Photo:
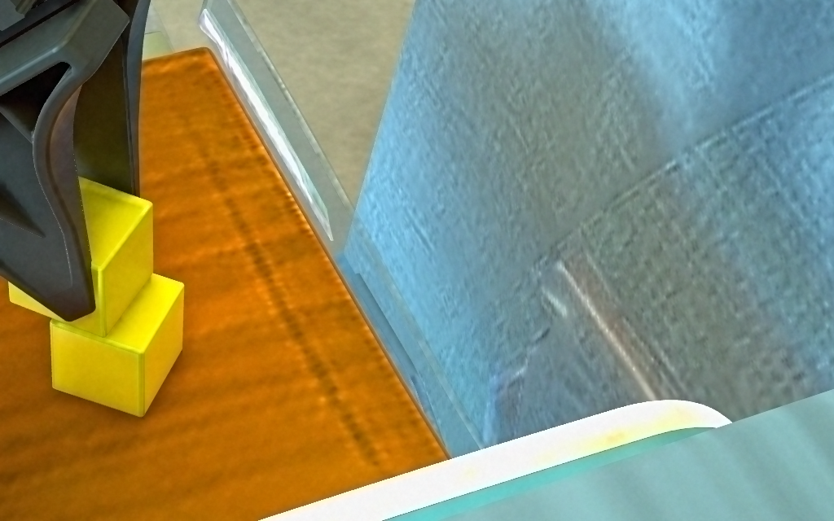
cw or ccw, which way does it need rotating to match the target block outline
ccw

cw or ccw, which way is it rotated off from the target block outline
cw

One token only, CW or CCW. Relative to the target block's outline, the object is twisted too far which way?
CW

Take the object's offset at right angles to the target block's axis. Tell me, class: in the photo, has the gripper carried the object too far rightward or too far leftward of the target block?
It has carried it too far leftward.

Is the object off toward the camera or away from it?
away

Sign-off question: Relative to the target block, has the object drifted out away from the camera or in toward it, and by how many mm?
Out away from the camera, 5 mm

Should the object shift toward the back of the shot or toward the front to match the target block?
Toward the front
